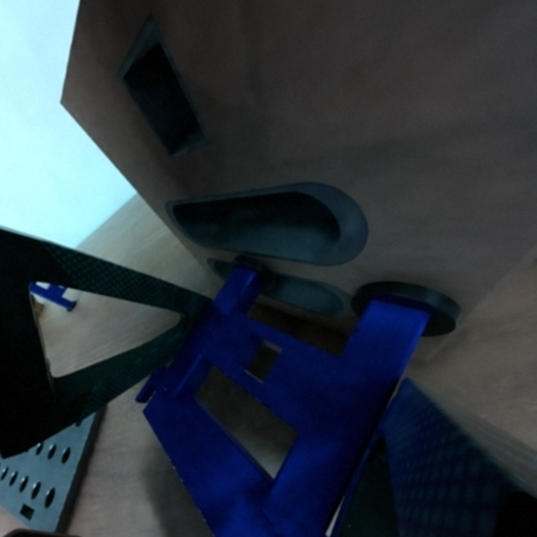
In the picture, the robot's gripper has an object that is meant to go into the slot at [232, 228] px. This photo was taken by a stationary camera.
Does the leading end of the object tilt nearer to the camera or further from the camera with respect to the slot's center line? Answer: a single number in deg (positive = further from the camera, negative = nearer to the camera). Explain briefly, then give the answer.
If it were straight, the object would be seen about 61° from end-on
It's seen about 62° from end-on
Its tail end leans 62 - 61 = 1° further from the camera, so its leading end points nearer to the camera
So: -1
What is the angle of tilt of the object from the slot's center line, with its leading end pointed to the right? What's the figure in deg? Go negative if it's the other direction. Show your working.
Leading end at [308, 283]
50 mm back along its center line: [238, 401]
If it were straight, that would be at [236, 399]
The difference has a component of 3.0 px to the right
At about 3.0 px/mm, that's 3.0 / 3.0 = 1.0 mm
Its tail end leans asin(1.0 / 50) = 1° that way, so its leading end points to the left
So: -1
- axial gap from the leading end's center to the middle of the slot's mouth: 2.1 mm
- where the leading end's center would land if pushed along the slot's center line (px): [311, 278]
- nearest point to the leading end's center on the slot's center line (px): [229, 232]
